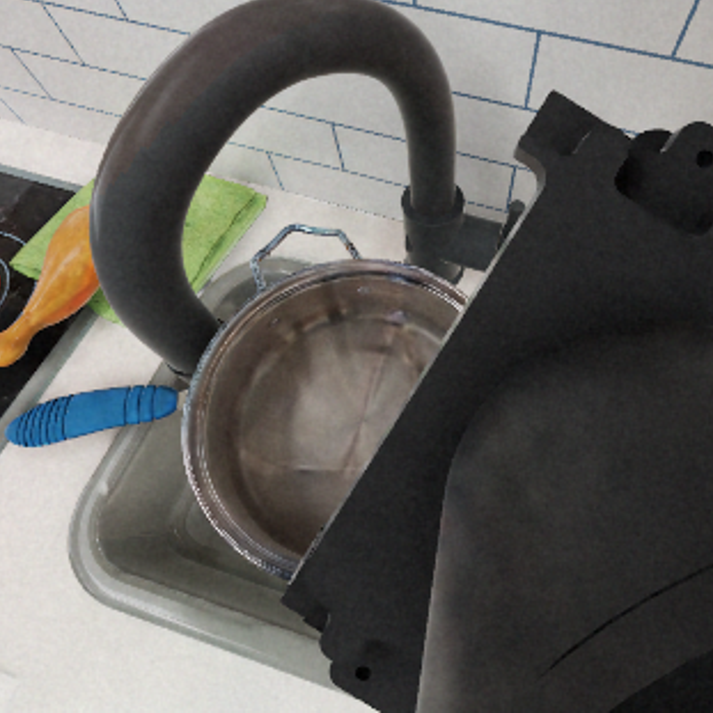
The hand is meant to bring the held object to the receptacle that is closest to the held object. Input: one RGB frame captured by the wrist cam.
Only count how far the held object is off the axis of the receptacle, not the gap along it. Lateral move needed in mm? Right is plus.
-8 mm
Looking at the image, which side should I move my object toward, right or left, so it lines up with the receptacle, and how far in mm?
Left, 8 mm
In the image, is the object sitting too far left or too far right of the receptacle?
Right
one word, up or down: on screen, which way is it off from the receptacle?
down
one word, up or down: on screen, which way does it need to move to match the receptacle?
up
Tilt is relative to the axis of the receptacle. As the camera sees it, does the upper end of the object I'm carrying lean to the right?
Yes
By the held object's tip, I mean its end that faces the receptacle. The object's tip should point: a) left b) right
b
